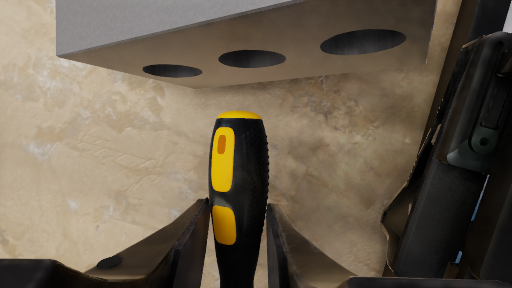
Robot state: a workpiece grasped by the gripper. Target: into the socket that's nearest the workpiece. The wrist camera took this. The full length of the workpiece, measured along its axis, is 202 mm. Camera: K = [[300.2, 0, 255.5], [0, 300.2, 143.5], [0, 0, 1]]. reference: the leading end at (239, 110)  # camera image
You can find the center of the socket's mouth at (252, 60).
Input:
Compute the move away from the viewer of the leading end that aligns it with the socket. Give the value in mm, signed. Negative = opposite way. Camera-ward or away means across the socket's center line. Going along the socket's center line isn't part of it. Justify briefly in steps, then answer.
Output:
Leading end at (239, 110), socket at (252, 60)
Gap along the axis ≈ 23.4 mm
Pushed straight in, it lands at (239, 61)
Its miss has a component of 1.4 px away from the viewer
Scale that way ≈ 0.57 px/mm
Offset = 1.4 / 0.57 = 2.5 mm
=> -2.5
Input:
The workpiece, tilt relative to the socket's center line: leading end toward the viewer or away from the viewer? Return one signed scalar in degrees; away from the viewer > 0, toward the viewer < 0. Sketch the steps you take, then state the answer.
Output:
Leading end at (239, 110)
50 mm back along its center line: (237, 215)
If it were straight, that would be at (240, 215)
The difference has a component of 0.5 px away from the viewer
At about 0.52 px/mm, that's 0.5 / 0.52 = 1.0 mm
Its rear end leans asin(1.0 / 50) = 1° that way, so its leading end points toward the viewer
=> -1
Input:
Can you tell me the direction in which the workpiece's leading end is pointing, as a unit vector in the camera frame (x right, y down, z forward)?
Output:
[0.02, -1.00, -0.03]
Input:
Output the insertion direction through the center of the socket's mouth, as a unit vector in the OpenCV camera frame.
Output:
[-0.01, -1.00, -0.01]
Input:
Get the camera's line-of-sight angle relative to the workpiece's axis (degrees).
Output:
85
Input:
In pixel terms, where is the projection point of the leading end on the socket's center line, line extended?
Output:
(252, 110)
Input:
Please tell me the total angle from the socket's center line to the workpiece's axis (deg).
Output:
2
